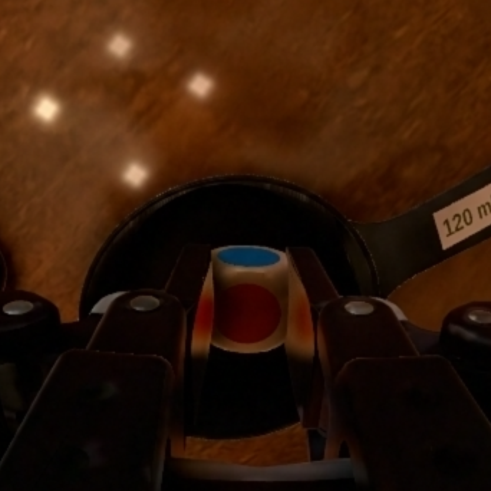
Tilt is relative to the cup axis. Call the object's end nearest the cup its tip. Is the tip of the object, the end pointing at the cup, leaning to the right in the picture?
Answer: Yes
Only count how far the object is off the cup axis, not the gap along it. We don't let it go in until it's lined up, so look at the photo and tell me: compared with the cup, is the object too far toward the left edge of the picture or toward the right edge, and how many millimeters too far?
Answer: Toward the right edge, 6.7 mm
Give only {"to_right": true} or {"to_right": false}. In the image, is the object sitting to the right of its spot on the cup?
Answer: {"to_right": true}
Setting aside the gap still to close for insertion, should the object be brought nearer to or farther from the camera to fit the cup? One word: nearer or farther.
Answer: farther
